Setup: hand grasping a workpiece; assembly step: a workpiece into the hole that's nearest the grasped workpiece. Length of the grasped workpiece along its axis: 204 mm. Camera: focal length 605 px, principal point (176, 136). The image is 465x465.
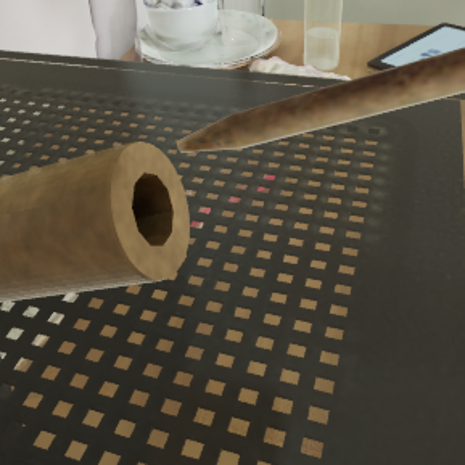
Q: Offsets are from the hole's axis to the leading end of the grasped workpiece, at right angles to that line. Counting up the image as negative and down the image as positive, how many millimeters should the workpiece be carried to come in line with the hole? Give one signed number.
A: +7.1 mm

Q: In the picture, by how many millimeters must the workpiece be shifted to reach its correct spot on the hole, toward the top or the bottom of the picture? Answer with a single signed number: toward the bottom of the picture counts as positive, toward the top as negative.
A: +7.1 mm

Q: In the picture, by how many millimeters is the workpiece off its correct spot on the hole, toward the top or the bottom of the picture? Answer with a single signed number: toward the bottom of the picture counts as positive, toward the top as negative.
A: -7.1 mm

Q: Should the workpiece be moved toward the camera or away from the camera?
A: away from the camera
